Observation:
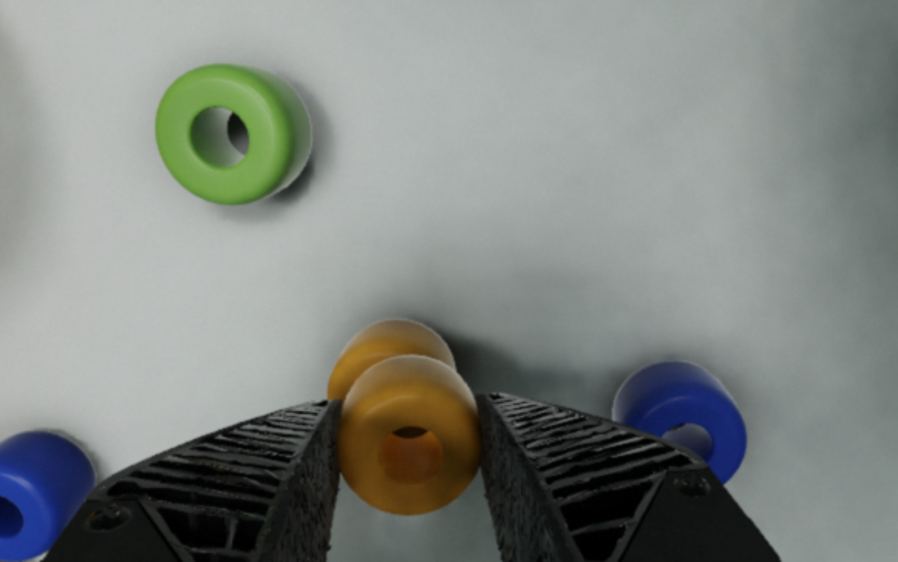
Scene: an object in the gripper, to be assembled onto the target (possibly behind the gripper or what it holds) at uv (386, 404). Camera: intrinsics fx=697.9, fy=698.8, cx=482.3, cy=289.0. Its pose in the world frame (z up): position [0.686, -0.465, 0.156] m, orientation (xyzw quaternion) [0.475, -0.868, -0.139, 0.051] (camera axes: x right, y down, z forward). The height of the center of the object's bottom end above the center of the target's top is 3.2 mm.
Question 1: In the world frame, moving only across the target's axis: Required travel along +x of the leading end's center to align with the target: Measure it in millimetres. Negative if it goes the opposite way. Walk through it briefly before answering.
Move right ≈ -5.2 mm, along [-0.79, -0.61, 0.00]
Move to the far side ≈ 1.6 mm, along [-0.61, 0.79, 0.00]
x: -5.2 × -0.79 + 1.6 × -0.61 = 3.1 mm
Answer: 3.1
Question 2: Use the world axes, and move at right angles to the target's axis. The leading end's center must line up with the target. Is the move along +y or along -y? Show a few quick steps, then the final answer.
Move right ≈ -5.2 mm, along [-0.79, -0.61, 0.00]
Move to the far side ≈ 1.6 mm, along [-0.61, 0.79, 0.00]
y: -5.2 × -0.61 + 1.6 × 0.79 = 4.4 mm
Answer: +y
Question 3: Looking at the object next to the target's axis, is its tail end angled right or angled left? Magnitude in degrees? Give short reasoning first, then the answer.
Leading end at (409, 412)
10 mm back along its center line: (410, 433)
If it were straight, that would be at (402, 435)
The difference has a component of 7.1 px right
At about 5.06 px/mm, that's 7.1 / 5.06 = 1.4 mm
Its tail end leans asin(1.4 / 10) = 8° that way, so its leading end points left
Answer: Right, 8 degrees
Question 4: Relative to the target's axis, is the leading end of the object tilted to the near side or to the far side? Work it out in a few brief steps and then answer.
Leading end at (409, 412)
10 mm back along its center line: (410, 433)
If it were straight, that would be at (402, 435)
The difference has a component of 3.7 px to the near side
At about 4.51 px/mm, that's 3.7 / 4.51 = 0.8 mm
Its tail end leans asin(0.8 / 10) = 5° that way, so its leading end points to the far side
Answer: Far side
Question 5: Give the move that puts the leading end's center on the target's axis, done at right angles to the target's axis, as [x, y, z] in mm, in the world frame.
[3.2, 4.5, 0.0]
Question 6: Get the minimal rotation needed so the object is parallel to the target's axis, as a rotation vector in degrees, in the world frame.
[-9, 3, 0]
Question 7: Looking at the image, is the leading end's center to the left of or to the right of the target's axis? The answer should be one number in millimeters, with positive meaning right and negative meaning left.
5.2
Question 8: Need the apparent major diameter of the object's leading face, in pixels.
126 px
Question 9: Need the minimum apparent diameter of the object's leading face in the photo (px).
115 px
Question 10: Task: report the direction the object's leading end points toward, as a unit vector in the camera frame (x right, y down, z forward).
[-0.12, -0.26, 0.96]
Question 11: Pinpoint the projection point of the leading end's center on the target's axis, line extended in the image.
(383, 410)
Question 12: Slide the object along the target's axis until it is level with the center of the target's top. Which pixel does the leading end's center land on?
(411, 405)
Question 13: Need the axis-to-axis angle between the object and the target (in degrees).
9 degrees
